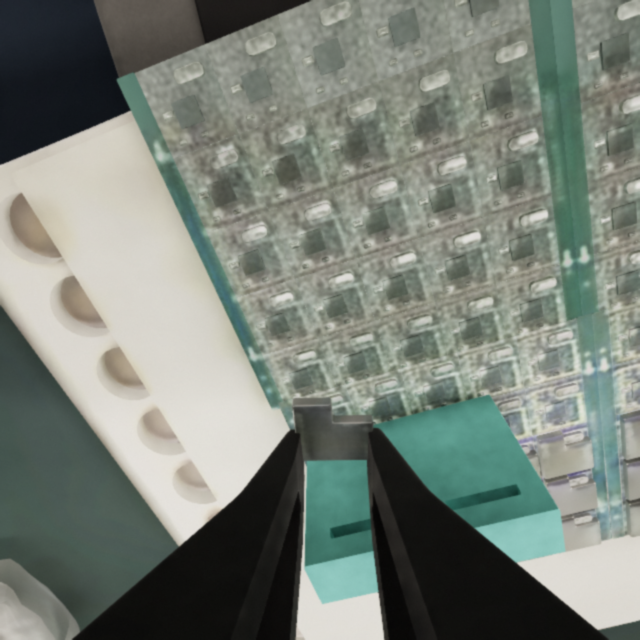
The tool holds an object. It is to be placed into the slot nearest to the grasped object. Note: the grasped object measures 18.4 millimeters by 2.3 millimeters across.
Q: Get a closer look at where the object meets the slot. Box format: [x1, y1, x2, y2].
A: [230, 340, 500, 610]
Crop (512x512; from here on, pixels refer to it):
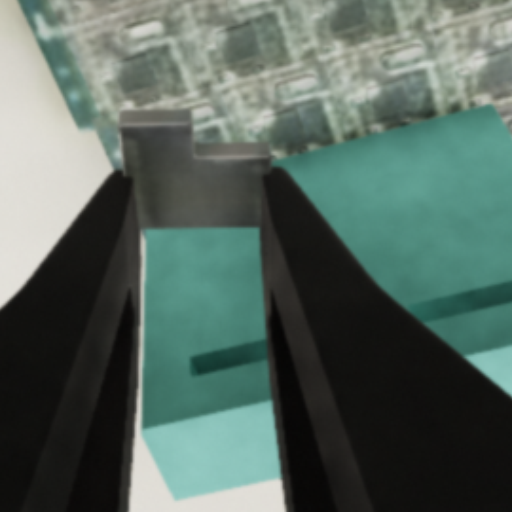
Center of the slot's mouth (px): (253, 352)
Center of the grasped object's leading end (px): (199, 222)
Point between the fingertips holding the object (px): (199, 204)
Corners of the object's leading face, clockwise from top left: (131, 215), (269, 213), (270, 228), (130, 230)
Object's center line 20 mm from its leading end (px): (194, 117)
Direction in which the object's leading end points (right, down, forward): [0.05, 0.80, 0.59]
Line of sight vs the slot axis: 41°
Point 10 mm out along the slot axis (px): (235, 304)
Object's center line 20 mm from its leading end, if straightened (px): (152, 102)
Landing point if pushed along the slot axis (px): (255, 361)

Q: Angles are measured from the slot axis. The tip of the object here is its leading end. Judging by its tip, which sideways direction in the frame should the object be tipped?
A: Right

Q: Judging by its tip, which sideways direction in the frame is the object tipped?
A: Left

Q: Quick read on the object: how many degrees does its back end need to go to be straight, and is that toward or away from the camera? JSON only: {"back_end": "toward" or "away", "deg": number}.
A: {"back_end": "away", "deg": 14}

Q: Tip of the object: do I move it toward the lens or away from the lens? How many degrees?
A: Toward the lens, 14°

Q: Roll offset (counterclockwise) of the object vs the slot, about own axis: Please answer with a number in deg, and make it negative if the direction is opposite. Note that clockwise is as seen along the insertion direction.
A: -4

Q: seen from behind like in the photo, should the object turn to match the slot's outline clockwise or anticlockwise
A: anticlockwise

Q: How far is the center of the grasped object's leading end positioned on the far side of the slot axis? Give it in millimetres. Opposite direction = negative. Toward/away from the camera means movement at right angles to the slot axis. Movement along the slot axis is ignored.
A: -1.7

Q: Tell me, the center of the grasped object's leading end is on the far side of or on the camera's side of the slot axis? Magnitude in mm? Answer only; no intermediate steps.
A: Camera's side, 1.7 mm
